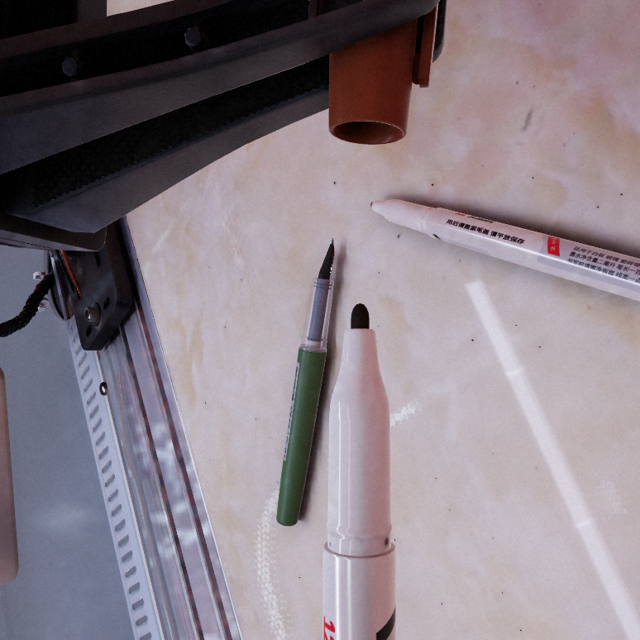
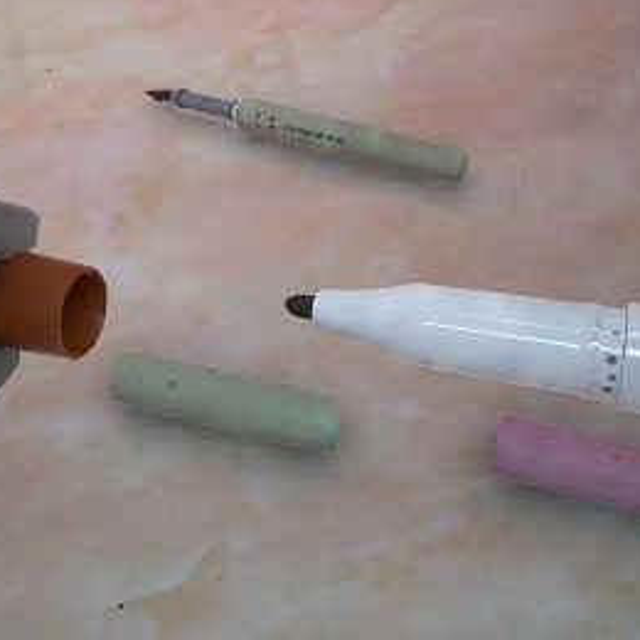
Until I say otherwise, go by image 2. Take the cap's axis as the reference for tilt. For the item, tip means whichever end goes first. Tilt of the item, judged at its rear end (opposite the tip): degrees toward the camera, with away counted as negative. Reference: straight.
-3°
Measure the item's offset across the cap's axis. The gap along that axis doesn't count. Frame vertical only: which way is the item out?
Toward the top
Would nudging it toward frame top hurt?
Yes
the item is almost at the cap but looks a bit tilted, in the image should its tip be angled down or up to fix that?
its tip should be angled up.
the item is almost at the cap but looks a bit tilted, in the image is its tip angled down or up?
its tip is angled down.
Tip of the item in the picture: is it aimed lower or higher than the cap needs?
lower
